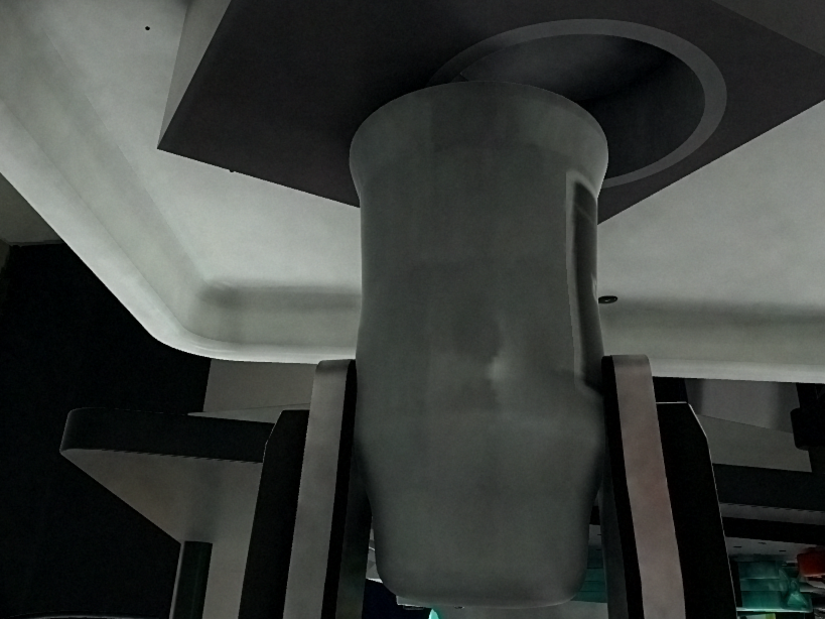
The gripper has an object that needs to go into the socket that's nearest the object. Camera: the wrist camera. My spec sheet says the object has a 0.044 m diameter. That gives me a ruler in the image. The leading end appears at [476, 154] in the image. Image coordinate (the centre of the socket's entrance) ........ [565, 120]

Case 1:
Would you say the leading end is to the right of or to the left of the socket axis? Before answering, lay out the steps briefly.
Leading end at [476, 154], socket at [565, 120]
Gap along the axis ≈ 6.3 mm
Pushed straight in, it lands at [476, 124]
Its miss has a component of 88.9 px to the left
Scale that way ≈ 5.78 px/mm
Offset = 88.9 / 5.78 = 15.4 mm
Answer: left
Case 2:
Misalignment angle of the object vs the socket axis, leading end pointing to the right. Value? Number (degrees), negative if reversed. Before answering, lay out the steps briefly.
Leading end at [476, 154]
50 mm back along its center line: [478, 445]
If it were straight, that would be at [471, 445]
The difference has a component of 7.1 px to the right
At about 6.82 px/mm, that's 7.1 / 6.82 = 1.0 mm
Its tail end leans asin(1.0 / 50) = 1° that way, so its leading end points to the left
Answer: -1
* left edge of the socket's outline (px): [435, 124]
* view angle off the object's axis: 58 degrees
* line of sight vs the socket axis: 56 degrees
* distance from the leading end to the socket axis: 15.4 mm
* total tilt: 1 degree
